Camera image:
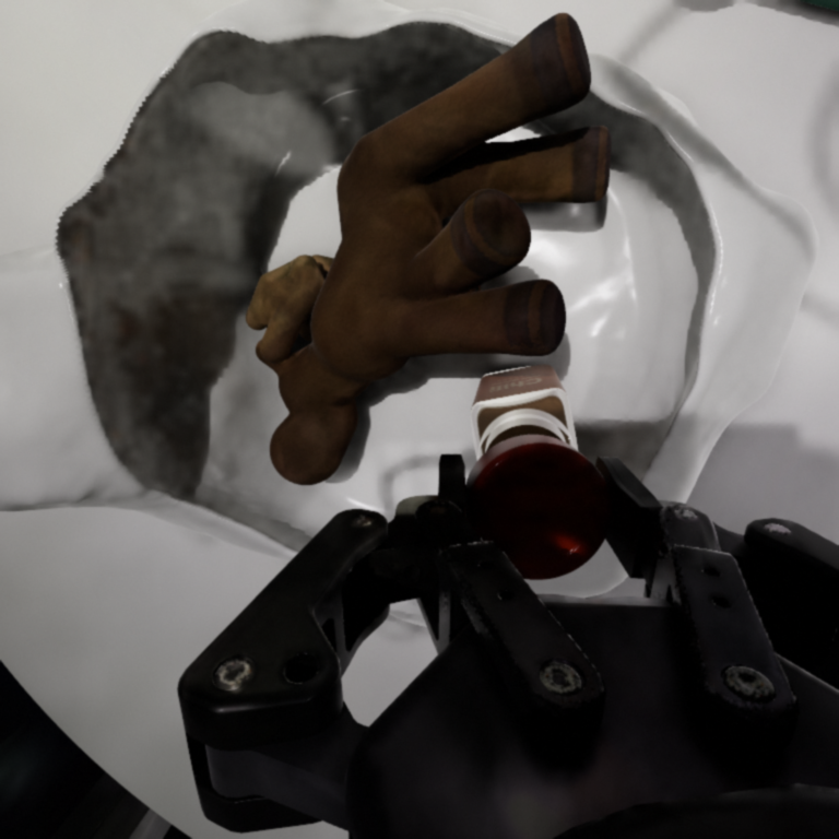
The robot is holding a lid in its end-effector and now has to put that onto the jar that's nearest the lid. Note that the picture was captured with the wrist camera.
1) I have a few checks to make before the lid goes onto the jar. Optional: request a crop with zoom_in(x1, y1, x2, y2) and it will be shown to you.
zoom_in(430, 370, 660, 600)
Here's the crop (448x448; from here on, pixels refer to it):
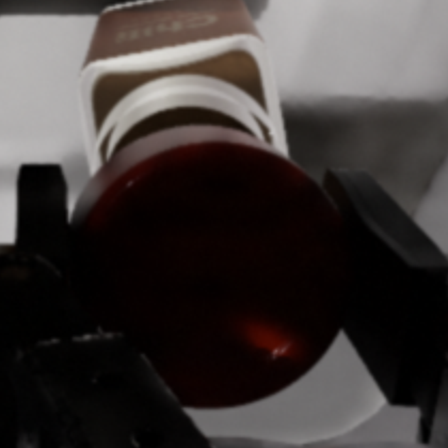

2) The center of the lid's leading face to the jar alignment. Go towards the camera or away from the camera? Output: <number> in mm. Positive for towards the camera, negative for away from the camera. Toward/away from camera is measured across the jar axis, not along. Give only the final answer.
+2.0

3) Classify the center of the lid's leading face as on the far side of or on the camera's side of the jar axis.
Far side

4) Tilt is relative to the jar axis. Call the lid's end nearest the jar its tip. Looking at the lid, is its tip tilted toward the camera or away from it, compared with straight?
away

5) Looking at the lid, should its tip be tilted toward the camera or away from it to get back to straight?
toward

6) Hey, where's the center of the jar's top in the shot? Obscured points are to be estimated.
[188, 185]

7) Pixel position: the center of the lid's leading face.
[195, 251]

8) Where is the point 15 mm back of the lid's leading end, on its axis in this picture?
[213, 281]

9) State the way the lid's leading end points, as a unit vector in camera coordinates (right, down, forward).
[0.04, -0.15, 0.99]

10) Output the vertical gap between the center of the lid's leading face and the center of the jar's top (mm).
26.8 mm

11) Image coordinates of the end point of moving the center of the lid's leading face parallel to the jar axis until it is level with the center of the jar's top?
[190, 195]
